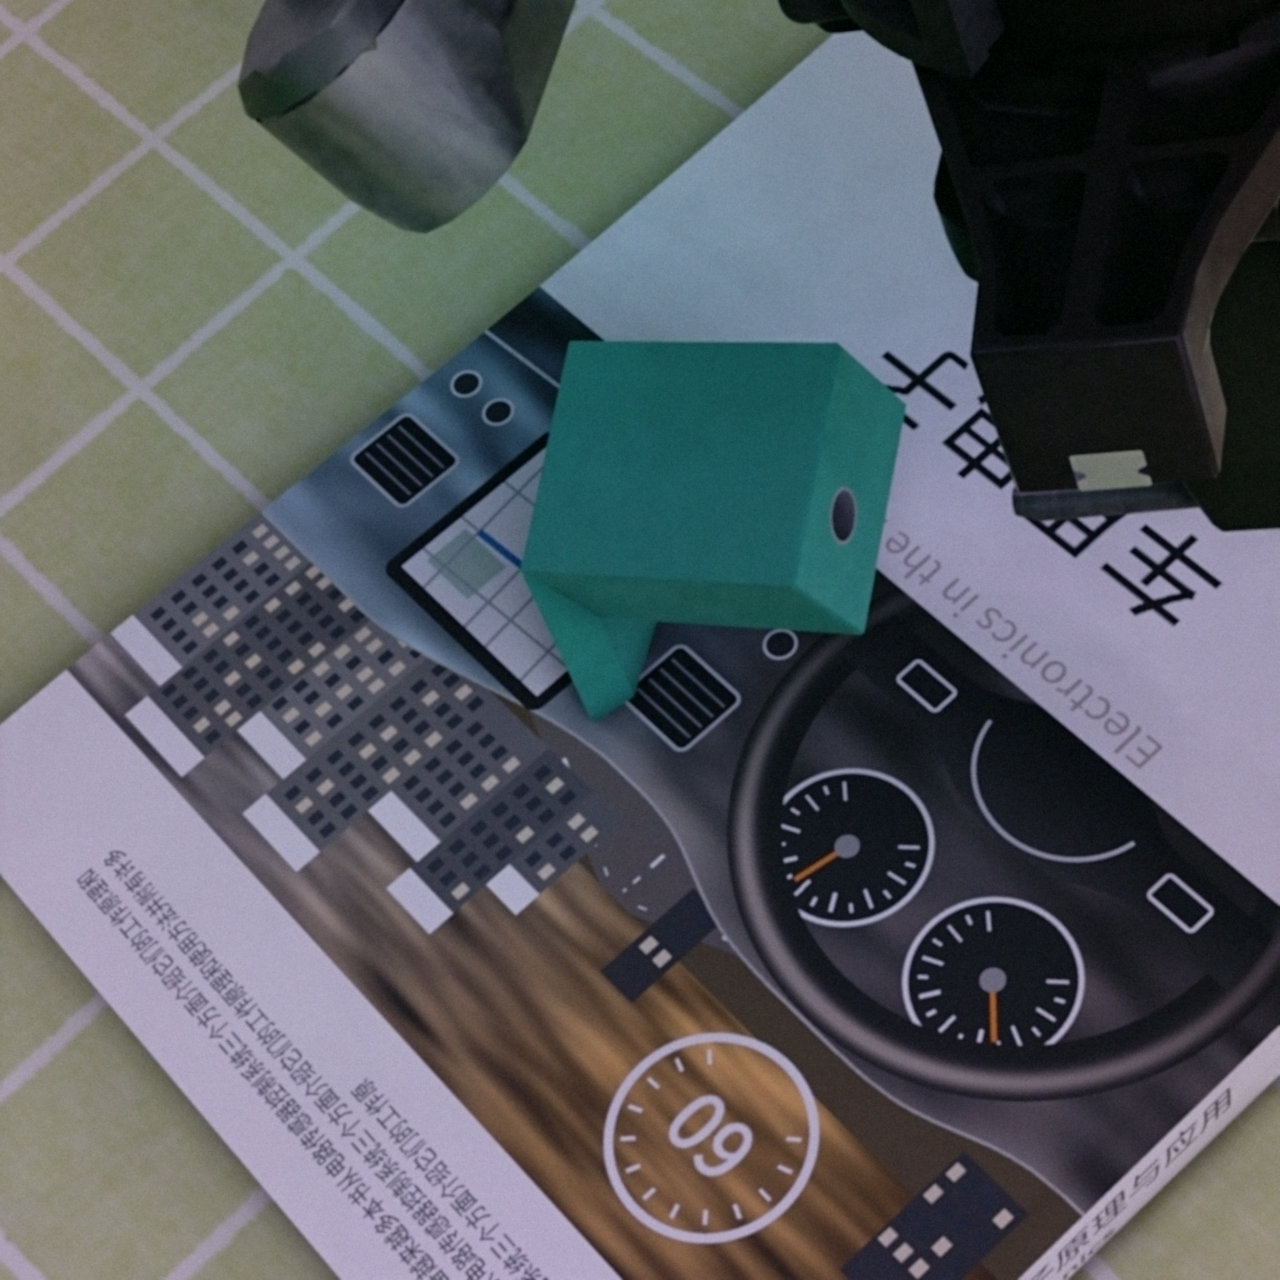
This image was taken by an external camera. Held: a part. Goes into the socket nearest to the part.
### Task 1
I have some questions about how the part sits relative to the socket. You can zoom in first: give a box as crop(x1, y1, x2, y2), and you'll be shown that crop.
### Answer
crop(730, 270, 1230, 770)
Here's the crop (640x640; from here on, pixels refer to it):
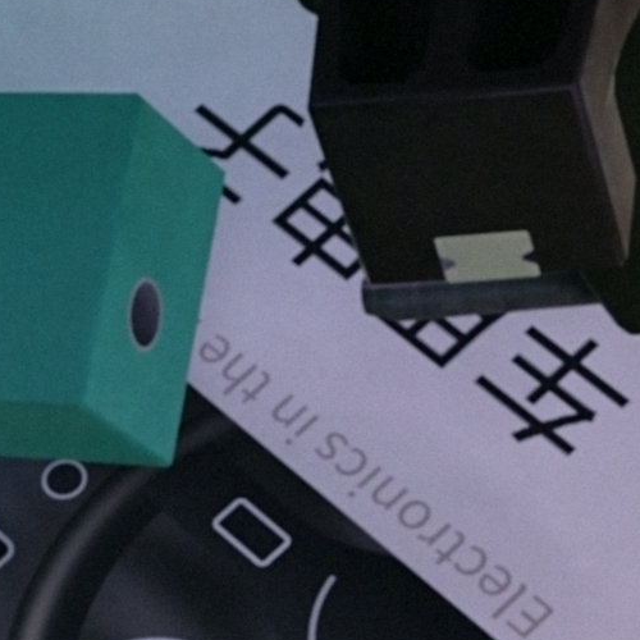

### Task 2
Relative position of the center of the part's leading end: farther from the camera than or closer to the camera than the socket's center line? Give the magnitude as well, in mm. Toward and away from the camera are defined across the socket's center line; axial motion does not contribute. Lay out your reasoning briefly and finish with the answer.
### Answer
Leading end at (365, 296), socket at (145, 314)
Gap along the axis ≈ 25.9 mm
Pushed straight in, it lands at (148, 288)
Its miss has a component of 1.7 px farther from the camera
Scale that way ≈ 4.08 px/mm
Offset = 1.7 / 4.08 = 0.4 mm
Final answer: farther, 0.4 mm

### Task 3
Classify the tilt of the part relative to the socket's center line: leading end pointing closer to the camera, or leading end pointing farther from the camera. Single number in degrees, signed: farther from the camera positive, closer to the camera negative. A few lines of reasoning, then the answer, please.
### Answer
Leading end at (365, 296)
10 mm back along its center line: (458, 288)
If it were straight, that would be at (454, 299)
The difference has a component of 4.6 px farther from the camera
At about 3.56 px/mm, that's 4.6 / 3.56 = 1.3 mm
Its tail end leans asin(1.3 / 10) = 7° that way, so its leading end points closer to the camera
Final answer: -7

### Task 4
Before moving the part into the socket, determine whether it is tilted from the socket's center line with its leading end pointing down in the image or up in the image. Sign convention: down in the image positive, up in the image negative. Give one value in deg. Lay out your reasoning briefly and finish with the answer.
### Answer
Leading end at (365, 296)
10 mm back along its center line: (458, 288)
If it were straight, that would be at (454, 299)
The difference has a component of 11.7 px up in the image
At about 9.53 px/mm, that's 11.7 / 9.53 = 1.2 mm
Its tail end leans asin(1.2 / 10) = 7° that way, so its leading end points down in the image
Final answer: 7
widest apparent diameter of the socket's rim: 65 px
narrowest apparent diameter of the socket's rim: 29 px
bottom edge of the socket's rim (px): (144, 347)
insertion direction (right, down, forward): [-0.86, -0.06, 0.51]
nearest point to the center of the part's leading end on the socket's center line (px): (363, 323)
